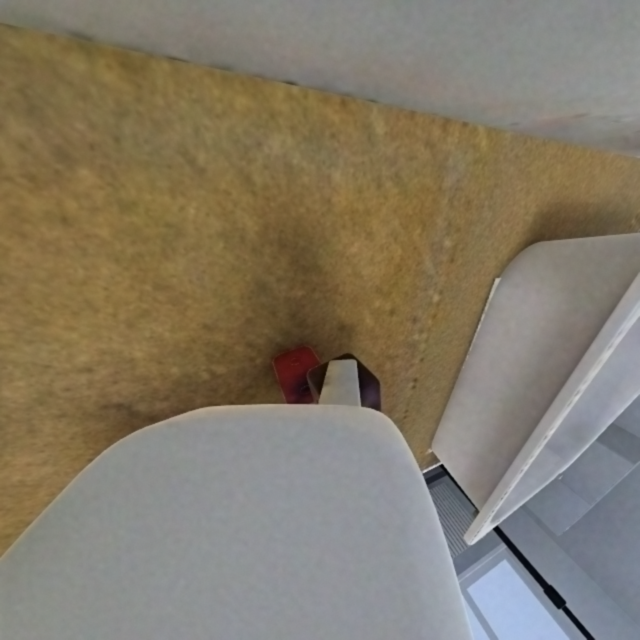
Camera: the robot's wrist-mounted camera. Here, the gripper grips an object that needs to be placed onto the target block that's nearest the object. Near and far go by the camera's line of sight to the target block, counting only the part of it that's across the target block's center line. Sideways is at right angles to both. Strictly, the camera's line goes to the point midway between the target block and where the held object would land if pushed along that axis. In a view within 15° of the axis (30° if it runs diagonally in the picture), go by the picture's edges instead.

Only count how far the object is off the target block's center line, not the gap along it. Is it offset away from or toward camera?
Toward
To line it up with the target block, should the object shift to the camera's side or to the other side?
the other side
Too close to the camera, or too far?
Too close.
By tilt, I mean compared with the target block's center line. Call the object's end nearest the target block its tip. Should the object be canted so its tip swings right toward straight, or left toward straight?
Right
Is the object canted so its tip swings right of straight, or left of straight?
Left
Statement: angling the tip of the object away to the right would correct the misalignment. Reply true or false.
true
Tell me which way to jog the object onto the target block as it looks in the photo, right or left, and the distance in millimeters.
Left, 20.2 millimeters
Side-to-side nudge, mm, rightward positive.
-20.2 mm
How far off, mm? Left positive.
-20.2 mm
